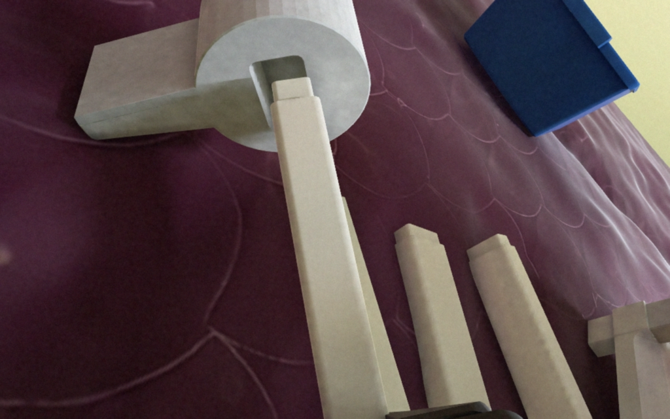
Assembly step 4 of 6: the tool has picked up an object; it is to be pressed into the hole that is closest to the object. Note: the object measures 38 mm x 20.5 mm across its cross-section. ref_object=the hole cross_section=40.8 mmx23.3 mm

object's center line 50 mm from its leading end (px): (312, 205)
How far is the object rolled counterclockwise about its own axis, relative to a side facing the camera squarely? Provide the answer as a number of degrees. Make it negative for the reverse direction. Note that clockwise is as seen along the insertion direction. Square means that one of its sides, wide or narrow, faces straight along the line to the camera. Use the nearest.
-4
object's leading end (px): (292, 102)
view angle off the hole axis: 42°
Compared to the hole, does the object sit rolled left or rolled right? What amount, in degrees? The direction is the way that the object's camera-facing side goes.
right, 7°
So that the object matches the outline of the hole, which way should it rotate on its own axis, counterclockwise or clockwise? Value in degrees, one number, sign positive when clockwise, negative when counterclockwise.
-7
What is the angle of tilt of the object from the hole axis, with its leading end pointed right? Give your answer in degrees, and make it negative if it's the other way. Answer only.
-5
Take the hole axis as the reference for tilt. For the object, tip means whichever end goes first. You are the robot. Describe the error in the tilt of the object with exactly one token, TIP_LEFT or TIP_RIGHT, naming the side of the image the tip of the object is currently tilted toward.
TIP_LEFT
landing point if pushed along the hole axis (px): (291, 94)
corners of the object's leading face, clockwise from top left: (271, 81), (310, 76), (310, 120), (277, 124)
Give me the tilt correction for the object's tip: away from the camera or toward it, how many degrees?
Away from the camera, 13°
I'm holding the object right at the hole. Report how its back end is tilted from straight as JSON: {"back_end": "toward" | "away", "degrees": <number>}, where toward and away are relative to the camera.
{"back_end": "away", "degrees": 13}
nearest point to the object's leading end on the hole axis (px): (285, 103)
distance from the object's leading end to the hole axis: 3 mm
